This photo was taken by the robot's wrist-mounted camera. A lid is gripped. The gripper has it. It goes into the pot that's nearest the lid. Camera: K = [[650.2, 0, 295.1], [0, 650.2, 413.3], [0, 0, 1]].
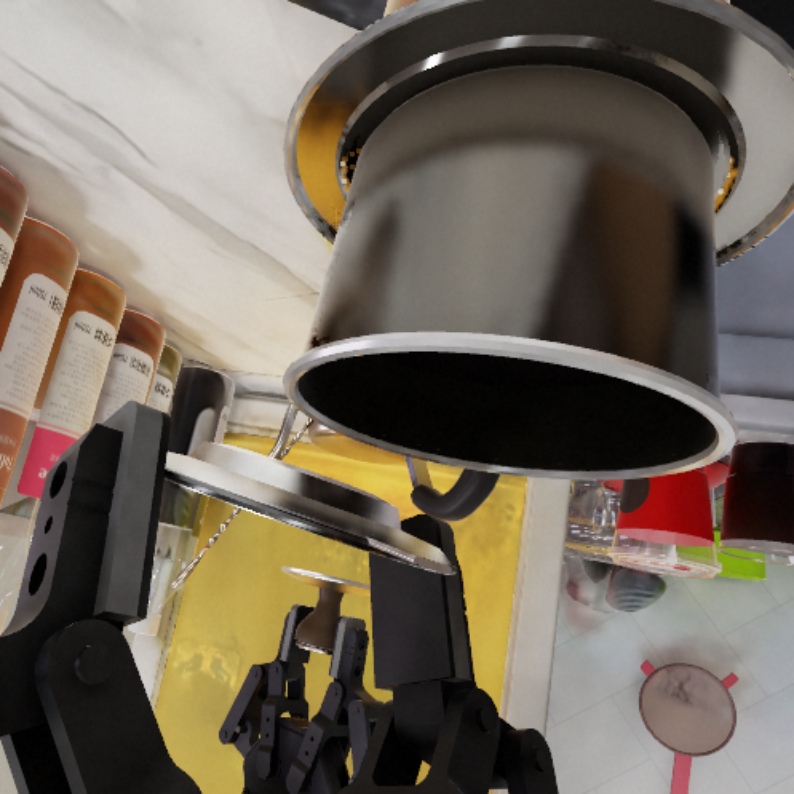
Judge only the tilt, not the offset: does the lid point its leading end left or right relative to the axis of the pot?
right

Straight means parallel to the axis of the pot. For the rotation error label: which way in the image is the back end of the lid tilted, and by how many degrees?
Left, 8°

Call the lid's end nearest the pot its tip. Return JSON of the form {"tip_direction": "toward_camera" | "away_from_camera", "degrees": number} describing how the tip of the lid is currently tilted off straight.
{"tip_direction": "toward_camera", "degrees": 6}

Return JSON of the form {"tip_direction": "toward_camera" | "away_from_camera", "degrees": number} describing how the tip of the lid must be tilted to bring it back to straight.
{"tip_direction": "away_from_camera", "degrees": 6}

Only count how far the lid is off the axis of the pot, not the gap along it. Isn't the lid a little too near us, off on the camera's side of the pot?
No

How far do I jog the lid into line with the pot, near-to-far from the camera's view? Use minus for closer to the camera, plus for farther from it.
-22 mm

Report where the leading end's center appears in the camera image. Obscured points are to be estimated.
[301, 470]

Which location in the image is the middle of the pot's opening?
[485, 429]

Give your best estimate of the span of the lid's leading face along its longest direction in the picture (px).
208 px

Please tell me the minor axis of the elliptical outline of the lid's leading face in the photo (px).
7 px

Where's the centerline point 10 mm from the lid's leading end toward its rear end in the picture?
[286, 515]

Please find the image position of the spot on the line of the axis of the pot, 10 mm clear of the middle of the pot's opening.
[478, 483]

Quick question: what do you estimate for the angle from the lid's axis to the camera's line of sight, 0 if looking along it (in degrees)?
88 degrees

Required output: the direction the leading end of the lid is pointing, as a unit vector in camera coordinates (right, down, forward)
[0.33, -0.94, 0.11]

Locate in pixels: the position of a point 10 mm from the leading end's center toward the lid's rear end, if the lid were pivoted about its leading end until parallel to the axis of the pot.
[292, 516]

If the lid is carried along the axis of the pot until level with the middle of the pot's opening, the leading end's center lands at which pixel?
[311, 425]
